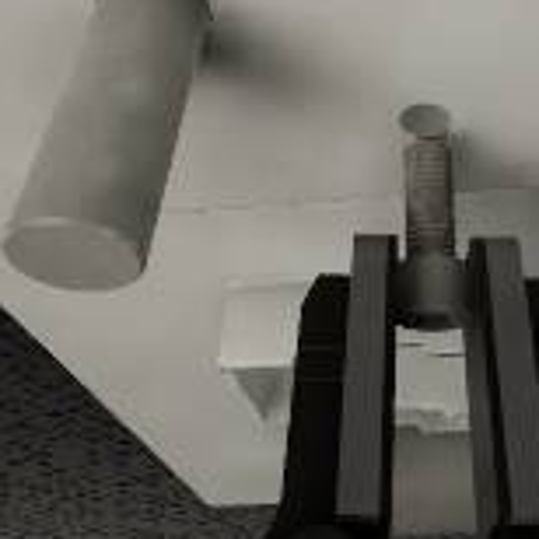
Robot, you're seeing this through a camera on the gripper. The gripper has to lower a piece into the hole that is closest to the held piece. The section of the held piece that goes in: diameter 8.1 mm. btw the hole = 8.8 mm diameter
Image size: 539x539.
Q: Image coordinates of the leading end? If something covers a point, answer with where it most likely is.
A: (427, 151)
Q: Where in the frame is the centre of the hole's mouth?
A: (425, 120)
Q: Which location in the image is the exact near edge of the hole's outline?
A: (425, 104)
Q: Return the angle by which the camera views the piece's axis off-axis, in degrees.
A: 63
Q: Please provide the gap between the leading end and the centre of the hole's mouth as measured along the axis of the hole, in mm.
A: 5
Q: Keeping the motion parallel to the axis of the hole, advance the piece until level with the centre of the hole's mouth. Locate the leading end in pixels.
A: (426, 127)
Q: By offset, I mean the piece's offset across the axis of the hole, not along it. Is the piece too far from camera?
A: Yes
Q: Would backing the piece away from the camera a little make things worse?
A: Yes
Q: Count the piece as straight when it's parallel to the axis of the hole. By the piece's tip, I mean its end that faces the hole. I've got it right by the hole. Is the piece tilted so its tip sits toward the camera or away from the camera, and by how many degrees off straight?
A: Tip toward the camera, 9°
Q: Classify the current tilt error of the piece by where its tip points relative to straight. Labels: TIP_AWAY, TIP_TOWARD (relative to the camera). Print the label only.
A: TIP_TOWARD
